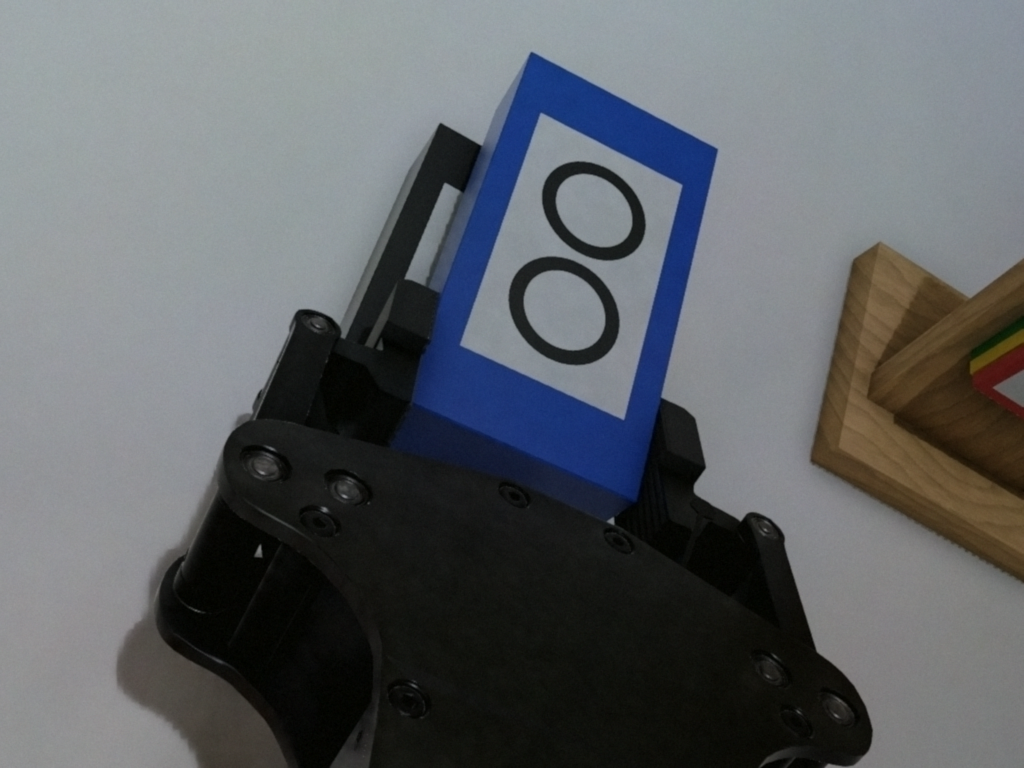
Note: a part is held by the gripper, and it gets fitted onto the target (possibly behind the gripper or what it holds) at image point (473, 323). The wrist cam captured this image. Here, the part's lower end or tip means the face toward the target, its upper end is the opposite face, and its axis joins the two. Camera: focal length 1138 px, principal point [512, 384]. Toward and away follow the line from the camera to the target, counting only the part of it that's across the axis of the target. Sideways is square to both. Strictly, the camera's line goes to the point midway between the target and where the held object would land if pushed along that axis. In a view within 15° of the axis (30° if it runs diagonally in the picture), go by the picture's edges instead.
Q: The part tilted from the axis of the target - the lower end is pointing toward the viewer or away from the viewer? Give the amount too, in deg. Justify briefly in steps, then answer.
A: Lower end at [538, 307]
20 mm back along its center line: [580, 258]
If it were straight, that would be at [584, 262]
The difference has a component of 0.3 px toward the viewer
At about 4.16 px/mm, that's 0.3 / 4.16 = 0.1 mm
Its upper end leans asin(0.1 / 20) = 0° that way
Answer: 0 degrees
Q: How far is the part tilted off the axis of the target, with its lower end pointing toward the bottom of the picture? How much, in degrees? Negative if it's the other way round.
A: 3
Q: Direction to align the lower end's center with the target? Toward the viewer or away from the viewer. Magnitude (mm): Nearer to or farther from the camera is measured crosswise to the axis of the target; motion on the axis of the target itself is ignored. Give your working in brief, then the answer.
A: Lower end at [538, 307], target at [473, 323]
Gap along the axis ≈ 7.3 mm
Pushed straight on, it lands at [522, 322]
Its miss has a component of 36.0 px away from the viewer
Scale that way ≈ 4.04 px/mm
Offset = 36.0 / 4.04 = 8.9 mm
Answer: Toward, 8.9 mm
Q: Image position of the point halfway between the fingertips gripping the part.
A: [528, 396]
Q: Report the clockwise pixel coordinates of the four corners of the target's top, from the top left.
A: [437, 118], [614, 214], [513, 557], [295, 459]
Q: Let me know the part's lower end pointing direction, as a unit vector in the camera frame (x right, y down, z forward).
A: [-0.37, 0.40, 0.84]
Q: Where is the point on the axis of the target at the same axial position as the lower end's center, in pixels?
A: [487, 308]
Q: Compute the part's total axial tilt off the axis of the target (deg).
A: 3 degrees
